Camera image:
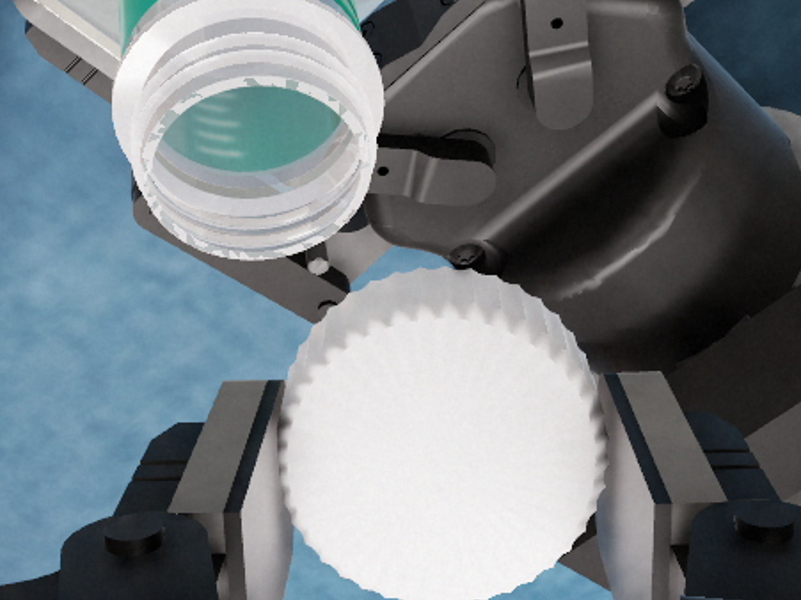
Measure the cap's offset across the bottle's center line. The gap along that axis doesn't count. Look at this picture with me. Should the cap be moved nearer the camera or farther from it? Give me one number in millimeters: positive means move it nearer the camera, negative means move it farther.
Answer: +10.1 mm

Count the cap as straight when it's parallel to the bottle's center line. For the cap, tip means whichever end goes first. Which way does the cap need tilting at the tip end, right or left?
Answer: Left

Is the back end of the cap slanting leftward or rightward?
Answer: It slants leftward.

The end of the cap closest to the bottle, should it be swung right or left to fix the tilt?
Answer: It should be swung left.

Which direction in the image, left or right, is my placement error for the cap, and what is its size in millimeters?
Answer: Right, 17.0 mm

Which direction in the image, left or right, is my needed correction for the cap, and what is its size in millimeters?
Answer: Left, 17.0 mm

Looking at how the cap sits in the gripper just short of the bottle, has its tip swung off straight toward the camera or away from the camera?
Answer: Its tip has swung 26° away from the camera.
